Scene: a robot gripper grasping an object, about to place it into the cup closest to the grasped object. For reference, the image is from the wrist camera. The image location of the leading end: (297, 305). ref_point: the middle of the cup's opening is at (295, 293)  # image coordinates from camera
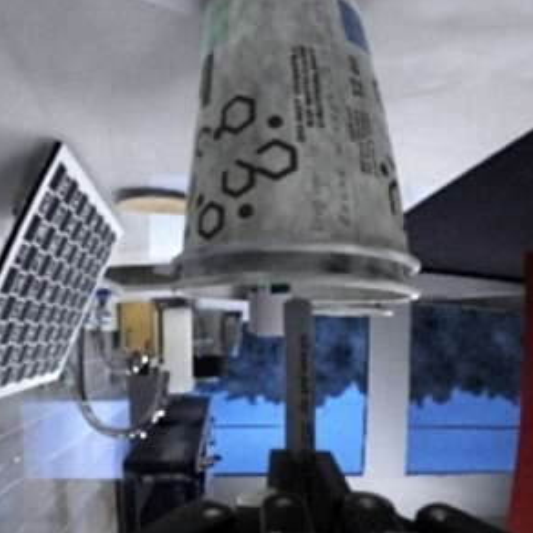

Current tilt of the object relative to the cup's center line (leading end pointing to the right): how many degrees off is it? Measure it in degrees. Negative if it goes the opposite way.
-1.5
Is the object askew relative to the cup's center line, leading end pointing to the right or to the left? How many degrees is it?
1.5 degrees left
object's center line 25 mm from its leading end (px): (299, 369)
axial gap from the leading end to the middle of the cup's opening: 4.3 mm
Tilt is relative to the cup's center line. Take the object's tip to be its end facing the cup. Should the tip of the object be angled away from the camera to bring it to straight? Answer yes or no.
no
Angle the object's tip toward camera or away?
toward
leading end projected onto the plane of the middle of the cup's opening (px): (297, 293)
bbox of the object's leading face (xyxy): [282, 298, 312, 311]
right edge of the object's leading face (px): (312, 305)
